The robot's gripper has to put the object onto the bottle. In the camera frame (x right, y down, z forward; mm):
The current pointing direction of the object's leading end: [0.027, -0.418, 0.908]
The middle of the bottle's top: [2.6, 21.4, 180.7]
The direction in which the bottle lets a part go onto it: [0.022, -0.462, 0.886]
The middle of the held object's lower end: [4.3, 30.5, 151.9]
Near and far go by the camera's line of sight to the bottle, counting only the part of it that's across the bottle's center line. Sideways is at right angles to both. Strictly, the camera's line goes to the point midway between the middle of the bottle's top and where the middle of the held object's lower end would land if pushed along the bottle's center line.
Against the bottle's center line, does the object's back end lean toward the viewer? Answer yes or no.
Yes

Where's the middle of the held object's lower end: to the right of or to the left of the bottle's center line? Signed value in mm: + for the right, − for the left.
+2.4

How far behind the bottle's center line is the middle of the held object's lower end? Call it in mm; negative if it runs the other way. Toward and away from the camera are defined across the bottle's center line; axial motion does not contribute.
-5.2

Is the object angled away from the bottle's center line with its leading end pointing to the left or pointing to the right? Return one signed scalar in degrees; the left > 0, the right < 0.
0
